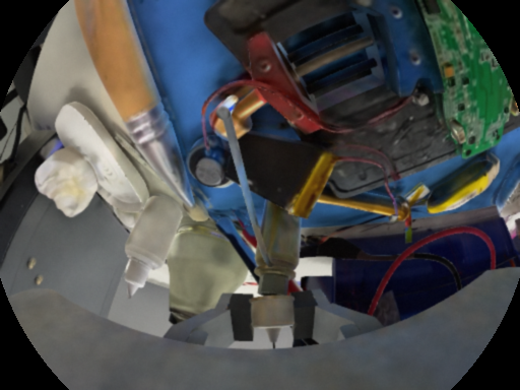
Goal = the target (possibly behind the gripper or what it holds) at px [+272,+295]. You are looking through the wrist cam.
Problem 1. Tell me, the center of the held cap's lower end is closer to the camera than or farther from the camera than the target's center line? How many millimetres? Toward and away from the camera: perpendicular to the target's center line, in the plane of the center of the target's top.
Can't tell exactly from this view: probably between 7.0 mm closer and 5.0 mm farther. A closer look or another angle would help.

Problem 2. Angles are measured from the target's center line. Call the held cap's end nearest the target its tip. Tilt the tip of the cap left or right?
Right

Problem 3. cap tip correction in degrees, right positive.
10

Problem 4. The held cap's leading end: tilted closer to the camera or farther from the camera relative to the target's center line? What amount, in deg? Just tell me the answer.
1 degree farther
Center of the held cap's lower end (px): [271, 299]
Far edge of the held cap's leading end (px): [271, 302]
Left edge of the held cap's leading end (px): [249, 300]
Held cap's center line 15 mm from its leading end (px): [273, 332]
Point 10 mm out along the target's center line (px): [269, 315]
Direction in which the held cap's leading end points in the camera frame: [-0.02, -0.74, 0.67]
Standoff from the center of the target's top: 2.8 mm
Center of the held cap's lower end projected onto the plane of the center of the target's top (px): [272, 293]
